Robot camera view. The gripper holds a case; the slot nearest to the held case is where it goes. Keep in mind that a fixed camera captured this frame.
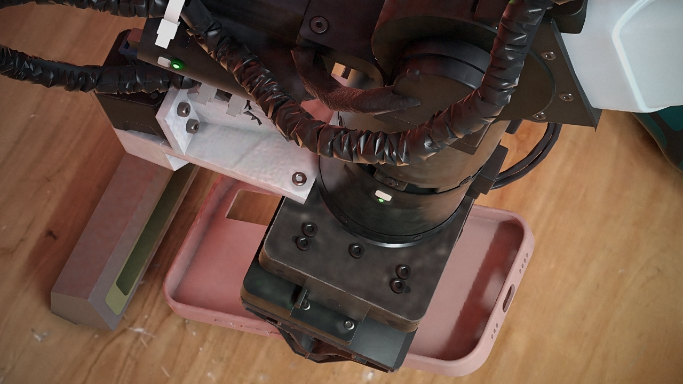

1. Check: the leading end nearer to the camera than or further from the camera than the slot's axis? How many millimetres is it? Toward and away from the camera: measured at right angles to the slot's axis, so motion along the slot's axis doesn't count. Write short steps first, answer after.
Leading end at (193, 235), slot at (158, 218)
Gap along the axis ≈ 18.0 mm
Pushed straight in, it lands at (159, 228)
Its miss has a component of 2.6 px further from the camera
Scale that way ≈ 1.31 px/mm
Offset = 2.6 / 1.31 = 2.0 mm
Answer: Further, 2.0 mm
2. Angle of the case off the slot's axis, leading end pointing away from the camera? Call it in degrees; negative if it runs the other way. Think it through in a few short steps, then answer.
If it were straight, the case would be seen about 56° from end-on
It's seen about 58° from end-on
Its back end leans 58 - 56 = 2° further from the camera, so its leading end points nearer to the camera
Answer: -2
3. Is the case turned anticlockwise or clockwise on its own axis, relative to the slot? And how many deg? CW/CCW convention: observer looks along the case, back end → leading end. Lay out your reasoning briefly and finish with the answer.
Across its leading end, its midline runs from (163, 293) to (222, 178)
Matched to the slot, that would run from (163, 293) to (221, 178)
So it's rolled about 0°
Answer: 0°
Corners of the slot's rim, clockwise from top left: (189, 141), (200, 156), (126, 297), (115, 283)
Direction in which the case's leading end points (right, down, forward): [-0.86, -0.16, 0.48]
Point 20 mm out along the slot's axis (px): (196, 226)
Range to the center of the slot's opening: 96.7 cm
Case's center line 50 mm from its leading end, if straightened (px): (290, 254)
